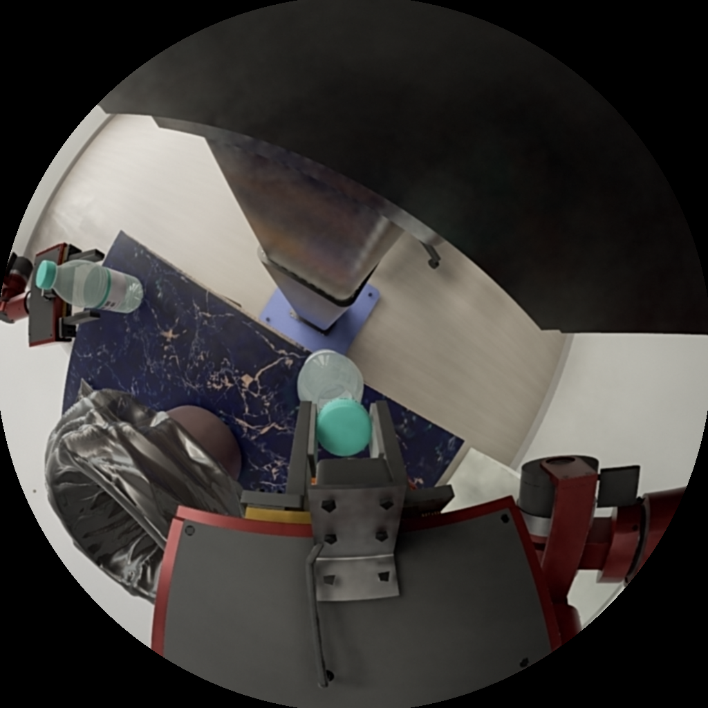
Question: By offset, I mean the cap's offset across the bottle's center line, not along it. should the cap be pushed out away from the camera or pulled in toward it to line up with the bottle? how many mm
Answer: pulled in toward the camera, 7.9 mm
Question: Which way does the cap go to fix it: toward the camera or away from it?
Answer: Toward the camera, 7.9 mm.
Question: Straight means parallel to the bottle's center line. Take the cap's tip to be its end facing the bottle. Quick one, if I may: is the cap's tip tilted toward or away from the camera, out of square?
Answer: Away
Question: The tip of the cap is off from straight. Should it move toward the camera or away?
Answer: toward
